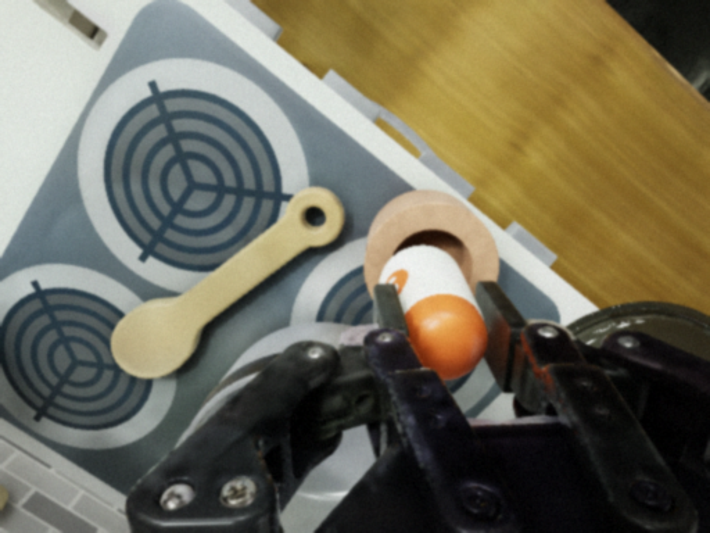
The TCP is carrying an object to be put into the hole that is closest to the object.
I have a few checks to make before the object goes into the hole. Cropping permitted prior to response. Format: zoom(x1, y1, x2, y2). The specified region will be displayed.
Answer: zoom(310, 180, 540, 410)
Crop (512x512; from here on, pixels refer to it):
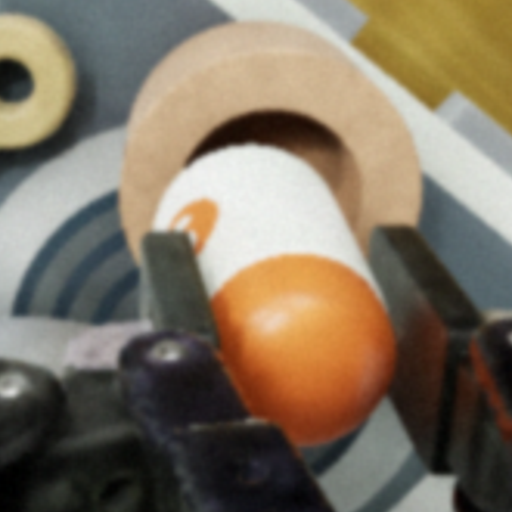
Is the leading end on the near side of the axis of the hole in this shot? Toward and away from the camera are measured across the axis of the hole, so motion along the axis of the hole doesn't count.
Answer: no
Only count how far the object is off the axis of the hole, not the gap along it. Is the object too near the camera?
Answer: No
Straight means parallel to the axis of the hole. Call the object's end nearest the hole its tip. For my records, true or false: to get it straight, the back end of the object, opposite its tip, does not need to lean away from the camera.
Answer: True
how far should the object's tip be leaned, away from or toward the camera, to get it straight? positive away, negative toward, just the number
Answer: +3°
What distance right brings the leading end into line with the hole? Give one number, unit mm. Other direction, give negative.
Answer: +6
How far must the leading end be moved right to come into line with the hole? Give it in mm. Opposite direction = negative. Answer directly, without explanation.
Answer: +6
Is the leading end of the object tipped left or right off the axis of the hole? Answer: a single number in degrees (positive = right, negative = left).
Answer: -4
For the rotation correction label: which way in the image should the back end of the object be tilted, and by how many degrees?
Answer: Left, 4°
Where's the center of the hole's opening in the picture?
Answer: (269, 198)
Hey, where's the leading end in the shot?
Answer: (244, 229)
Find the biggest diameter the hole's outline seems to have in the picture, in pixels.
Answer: 186 px
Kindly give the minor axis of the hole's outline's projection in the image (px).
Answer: 173 px
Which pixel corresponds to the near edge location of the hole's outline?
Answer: (247, 112)
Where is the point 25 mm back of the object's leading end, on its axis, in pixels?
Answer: (267, 284)
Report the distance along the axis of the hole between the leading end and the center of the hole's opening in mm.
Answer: 8 mm
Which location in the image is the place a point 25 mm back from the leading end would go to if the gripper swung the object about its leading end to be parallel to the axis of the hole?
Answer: (254, 279)
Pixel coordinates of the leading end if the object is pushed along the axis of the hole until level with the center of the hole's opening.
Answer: (241, 216)
